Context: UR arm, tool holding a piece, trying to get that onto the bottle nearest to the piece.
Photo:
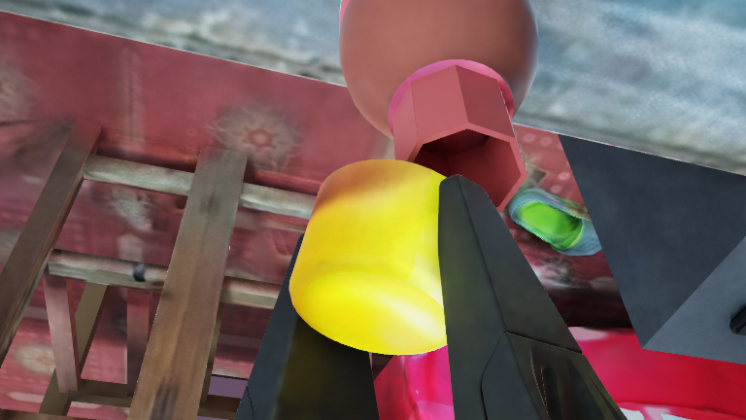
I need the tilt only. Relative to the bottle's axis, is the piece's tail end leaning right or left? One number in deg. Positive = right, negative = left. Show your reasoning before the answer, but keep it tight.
Leading end at (396, 209)
20 mm back along its center line: (380, 286)
If it were straight, that would be at (402, 279)
The difference has a component of 23.3 px left
At about 5.17 px/mm, that's 23.3 / 5.17 = 4.5 mm
Its tail end leans asin(4.5 / 20) = 13° that way, so its leading end points right
Answer: -13
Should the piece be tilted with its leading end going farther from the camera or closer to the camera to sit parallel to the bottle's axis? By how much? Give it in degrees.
6° farther
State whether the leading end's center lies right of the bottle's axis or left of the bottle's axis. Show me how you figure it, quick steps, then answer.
Leading end at (396, 209), bottle at (462, 176)
Gap along the axis ≈ 7.5 mm
Pushed straight on, it lands at (395, 186)
Its miss has a component of 68.0 px left
Scale that way ≈ 4.54 px/mm
Offset = 68.0 / 4.54 = 15.0 mm
Answer: Left
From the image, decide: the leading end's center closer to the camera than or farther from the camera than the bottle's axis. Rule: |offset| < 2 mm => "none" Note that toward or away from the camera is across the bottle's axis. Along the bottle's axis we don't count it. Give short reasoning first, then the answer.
Leading end at (396, 209), bottle at (462, 176)
Gap along the axis ≈ 7.5 mm
Pushed straight on, it lands at (395, 186)
Its miss has a component of 0.2 px farther from the camera
Scale that way ≈ 3.43 px/mm
Offset = 0.2 / 3.43 = 0.1 mm
Answer: none
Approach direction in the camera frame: [-0.02, -0.68, 0.73]
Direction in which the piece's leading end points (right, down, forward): [0.18, -0.76, 0.63]
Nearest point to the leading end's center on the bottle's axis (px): (467, 199)
